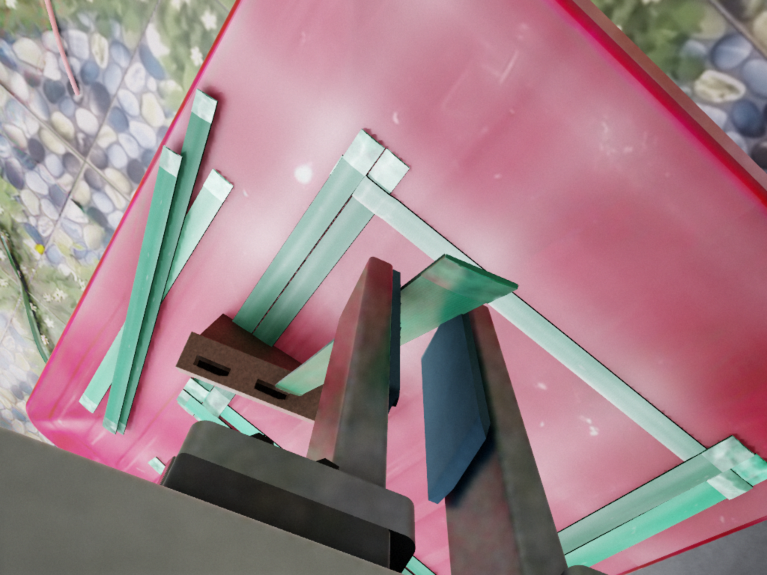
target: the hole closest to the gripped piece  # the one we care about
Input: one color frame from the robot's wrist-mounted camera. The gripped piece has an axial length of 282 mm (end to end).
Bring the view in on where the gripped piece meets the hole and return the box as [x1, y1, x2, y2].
[230, 320, 350, 440]
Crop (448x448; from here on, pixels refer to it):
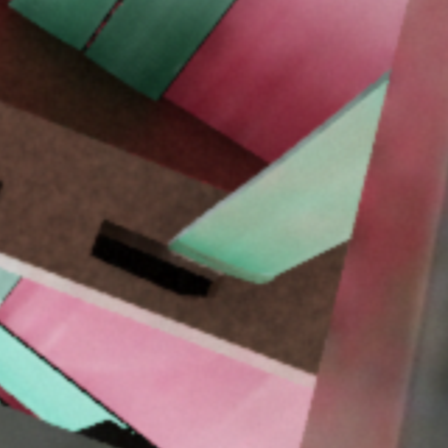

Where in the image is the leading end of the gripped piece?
(215, 264)

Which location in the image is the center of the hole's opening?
(157, 263)

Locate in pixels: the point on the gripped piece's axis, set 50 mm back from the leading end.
(263, 235)

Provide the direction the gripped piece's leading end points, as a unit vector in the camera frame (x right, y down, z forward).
[-0.26, 0.22, 0.94]

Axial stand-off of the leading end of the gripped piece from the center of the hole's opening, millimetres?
Can't tell exactly when looking along the axis: about 0 to 22 mm. A look from the side would settle it.

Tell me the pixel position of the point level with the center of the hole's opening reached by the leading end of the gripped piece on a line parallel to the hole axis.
(211, 267)

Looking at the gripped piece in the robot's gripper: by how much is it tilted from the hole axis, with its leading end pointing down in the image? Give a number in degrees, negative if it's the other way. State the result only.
1

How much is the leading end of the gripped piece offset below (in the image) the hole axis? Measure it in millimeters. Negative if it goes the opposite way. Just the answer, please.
0

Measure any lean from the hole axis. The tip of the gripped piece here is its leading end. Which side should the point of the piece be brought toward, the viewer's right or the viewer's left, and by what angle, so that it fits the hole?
The viewer's right, 3°

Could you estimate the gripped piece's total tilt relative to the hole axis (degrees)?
3°
